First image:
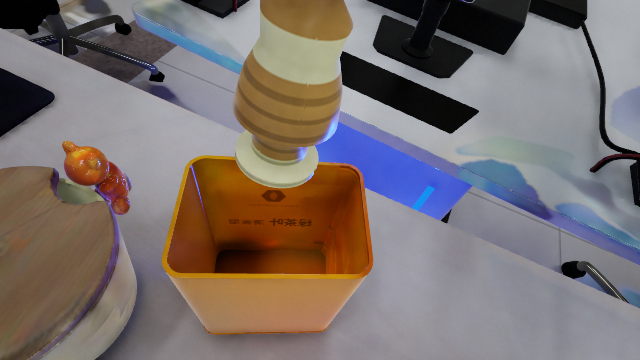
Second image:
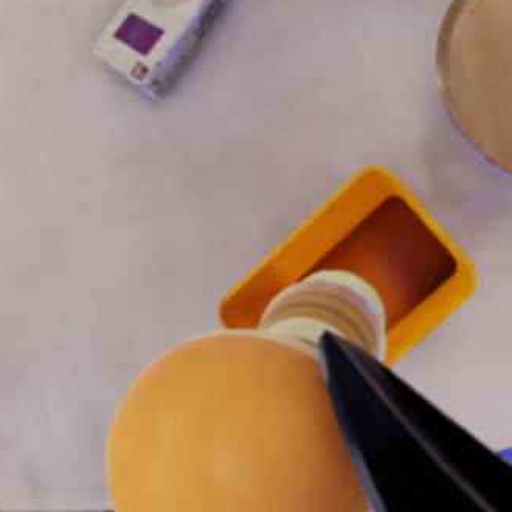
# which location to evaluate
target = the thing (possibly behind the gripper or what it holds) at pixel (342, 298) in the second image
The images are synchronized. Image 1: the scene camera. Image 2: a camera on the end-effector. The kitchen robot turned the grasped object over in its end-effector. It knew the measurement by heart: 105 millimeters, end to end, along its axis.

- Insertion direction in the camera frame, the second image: [0.23, 0.04, 0.97]
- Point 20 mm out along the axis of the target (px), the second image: (333,304)
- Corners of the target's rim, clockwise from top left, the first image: (190,157), (358,166), (372,274), (163,273)
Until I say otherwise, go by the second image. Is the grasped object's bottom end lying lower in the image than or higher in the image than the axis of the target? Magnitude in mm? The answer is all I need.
Lower, 2.5 mm
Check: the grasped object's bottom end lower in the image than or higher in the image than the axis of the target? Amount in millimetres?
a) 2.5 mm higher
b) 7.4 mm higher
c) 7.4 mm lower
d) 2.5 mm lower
d
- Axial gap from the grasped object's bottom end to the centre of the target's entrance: 34.6 mm
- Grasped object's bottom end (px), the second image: (335,318)
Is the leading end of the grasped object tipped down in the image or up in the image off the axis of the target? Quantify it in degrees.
Up, 9°
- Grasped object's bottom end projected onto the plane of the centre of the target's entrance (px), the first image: (274,204)
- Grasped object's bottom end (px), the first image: (277,156)
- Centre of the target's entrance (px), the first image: (275,212)
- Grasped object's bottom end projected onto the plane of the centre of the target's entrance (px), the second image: (351,305)
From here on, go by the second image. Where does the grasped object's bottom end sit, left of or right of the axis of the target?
Right
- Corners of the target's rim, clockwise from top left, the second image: (214,311), (375,162), (481,280), (310,423)
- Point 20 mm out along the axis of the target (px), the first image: (277,187)
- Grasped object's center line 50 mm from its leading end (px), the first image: (306,20)
